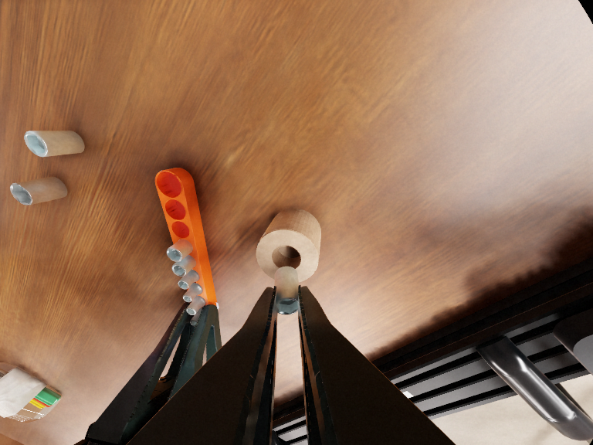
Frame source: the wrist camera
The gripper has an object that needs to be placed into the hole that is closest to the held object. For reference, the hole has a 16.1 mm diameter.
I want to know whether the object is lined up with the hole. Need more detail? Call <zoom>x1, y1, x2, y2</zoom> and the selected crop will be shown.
<zoom>230, 220, 340, 330</zoom>
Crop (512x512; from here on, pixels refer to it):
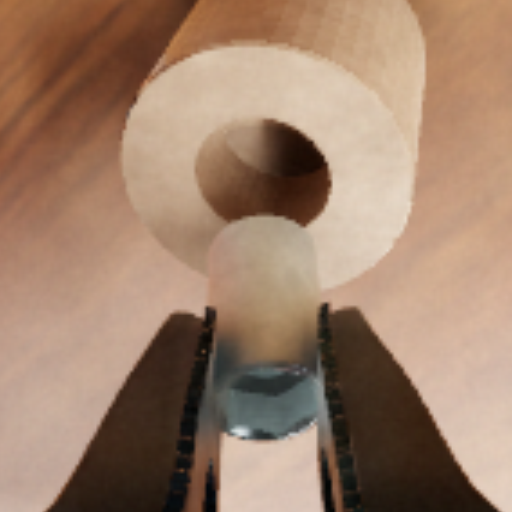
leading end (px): (262, 251)
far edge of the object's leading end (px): (249, 289)
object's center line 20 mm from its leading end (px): (268, 400)
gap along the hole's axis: 0.33 cm
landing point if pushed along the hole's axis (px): (267, 234)
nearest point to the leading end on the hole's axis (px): (256, 194)
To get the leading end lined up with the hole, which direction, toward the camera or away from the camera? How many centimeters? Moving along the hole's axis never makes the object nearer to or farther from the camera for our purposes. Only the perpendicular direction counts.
toward, 0.75 cm
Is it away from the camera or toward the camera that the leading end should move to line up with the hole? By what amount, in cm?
toward, 0.75 cm
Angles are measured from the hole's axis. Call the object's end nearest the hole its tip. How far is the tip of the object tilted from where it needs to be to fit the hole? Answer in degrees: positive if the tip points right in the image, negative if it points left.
-14°
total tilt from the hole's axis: 15°
